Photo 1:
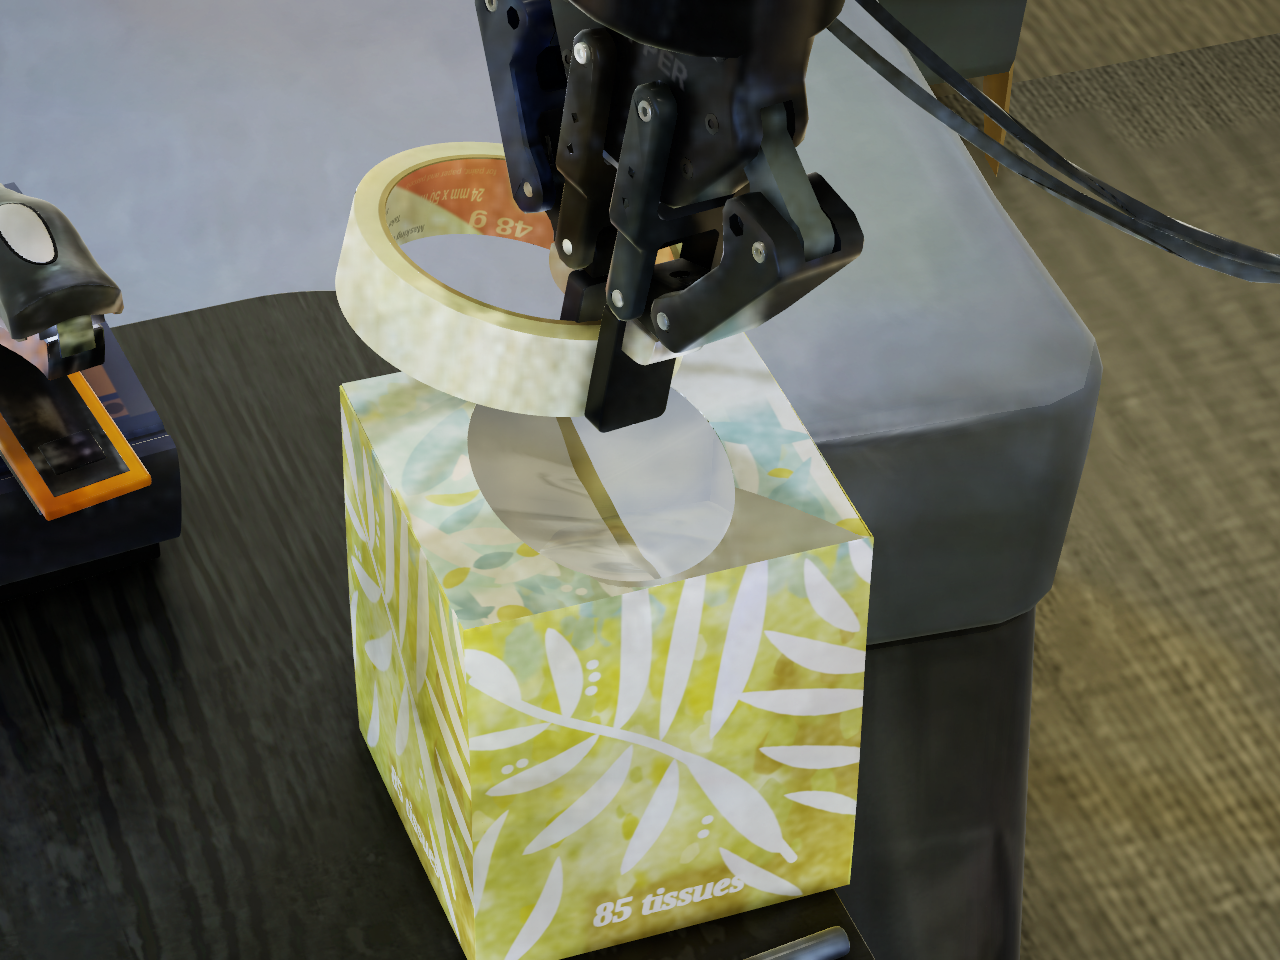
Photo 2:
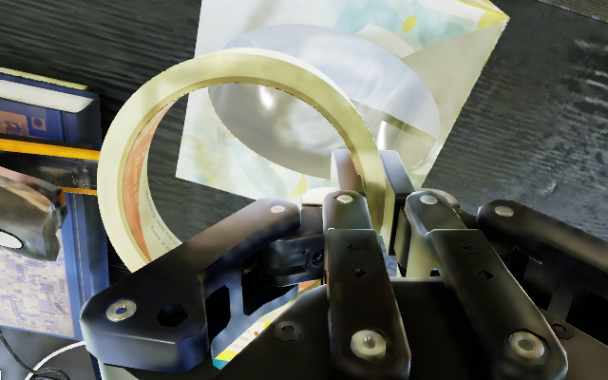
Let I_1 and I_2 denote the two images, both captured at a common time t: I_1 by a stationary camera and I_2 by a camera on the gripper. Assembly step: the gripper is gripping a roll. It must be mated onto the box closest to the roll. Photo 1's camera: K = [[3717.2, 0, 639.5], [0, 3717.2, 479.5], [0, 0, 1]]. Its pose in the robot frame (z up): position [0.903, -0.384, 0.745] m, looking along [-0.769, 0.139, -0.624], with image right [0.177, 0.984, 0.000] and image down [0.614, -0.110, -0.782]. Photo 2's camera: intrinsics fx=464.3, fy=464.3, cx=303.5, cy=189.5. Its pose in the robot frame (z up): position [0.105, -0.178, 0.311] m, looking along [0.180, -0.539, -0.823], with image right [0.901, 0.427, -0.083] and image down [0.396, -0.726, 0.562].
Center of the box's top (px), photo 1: [600, 457]
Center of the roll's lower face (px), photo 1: [509, 314]
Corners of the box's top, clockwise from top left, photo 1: [341, 379], [724, 301], [873, 539], [461, 632]
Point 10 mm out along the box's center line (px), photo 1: [600, 428]
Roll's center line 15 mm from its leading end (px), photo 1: [522, 267]
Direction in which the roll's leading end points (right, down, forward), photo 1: [-0.24, 0.80, 0.55]
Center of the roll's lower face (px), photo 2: [249, 178]
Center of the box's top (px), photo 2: [319, 108]
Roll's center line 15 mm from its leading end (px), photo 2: [245, 192]
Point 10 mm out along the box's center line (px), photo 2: [318, 118]
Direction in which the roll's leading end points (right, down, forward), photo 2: [0.00, -0.35, 0.94]
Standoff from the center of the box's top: 38 mm
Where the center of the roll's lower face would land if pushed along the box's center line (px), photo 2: [265, 131]
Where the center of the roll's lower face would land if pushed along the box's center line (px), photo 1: [513, 428]
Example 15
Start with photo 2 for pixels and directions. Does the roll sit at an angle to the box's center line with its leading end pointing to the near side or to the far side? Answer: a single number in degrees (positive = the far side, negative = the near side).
15
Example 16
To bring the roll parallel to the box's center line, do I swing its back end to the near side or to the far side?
Far side
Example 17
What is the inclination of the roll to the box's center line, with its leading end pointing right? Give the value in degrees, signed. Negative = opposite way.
-2
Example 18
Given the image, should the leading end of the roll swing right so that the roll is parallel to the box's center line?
Yes
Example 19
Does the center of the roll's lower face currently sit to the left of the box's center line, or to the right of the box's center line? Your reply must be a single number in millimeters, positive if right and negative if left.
-21
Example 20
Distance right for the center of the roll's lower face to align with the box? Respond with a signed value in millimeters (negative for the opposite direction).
21
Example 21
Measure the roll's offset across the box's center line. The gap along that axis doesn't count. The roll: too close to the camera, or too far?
Too far
